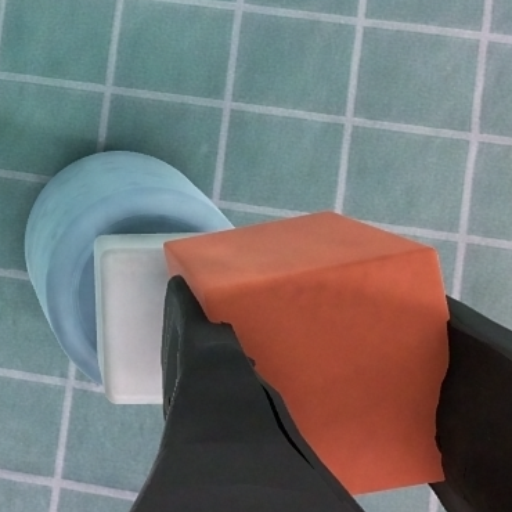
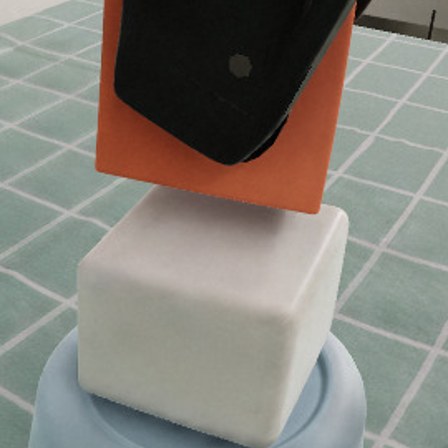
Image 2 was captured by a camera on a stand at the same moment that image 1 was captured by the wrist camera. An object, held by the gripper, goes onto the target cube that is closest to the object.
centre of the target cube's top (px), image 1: [180, 327]
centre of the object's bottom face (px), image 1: [261, 307]
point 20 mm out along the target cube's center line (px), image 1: [201, 358]
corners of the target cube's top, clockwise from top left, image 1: [102, 252], [252, 249], [259, 405], [108, 406]
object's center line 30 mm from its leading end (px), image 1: [327, 369]
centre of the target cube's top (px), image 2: [222, 232]
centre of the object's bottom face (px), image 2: [225, 144]
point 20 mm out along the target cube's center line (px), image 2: [230, 114]
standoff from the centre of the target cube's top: 6.7 mm
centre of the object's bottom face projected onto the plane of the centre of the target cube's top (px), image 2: [223, 180]
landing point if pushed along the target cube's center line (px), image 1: [251, 300]
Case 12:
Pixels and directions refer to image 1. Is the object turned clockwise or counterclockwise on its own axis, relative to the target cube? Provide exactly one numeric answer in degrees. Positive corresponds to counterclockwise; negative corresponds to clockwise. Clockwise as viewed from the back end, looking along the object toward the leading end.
+10
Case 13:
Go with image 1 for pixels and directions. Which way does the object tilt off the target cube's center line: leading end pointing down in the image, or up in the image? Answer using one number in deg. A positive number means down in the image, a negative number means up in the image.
-4
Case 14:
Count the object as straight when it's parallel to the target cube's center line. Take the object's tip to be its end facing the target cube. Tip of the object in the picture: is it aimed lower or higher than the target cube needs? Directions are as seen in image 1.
higher
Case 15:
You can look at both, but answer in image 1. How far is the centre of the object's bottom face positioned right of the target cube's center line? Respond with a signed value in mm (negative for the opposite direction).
+15.4
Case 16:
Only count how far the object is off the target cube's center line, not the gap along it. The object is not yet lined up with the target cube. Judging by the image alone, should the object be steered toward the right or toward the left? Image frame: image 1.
Toward the left
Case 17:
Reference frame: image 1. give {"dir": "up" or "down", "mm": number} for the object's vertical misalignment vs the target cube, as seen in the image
{"dir": "up", "mm": 6.3}
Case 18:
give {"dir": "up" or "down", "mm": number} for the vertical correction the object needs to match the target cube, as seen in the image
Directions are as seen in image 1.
{"dir": "down", "mm": 6.3}
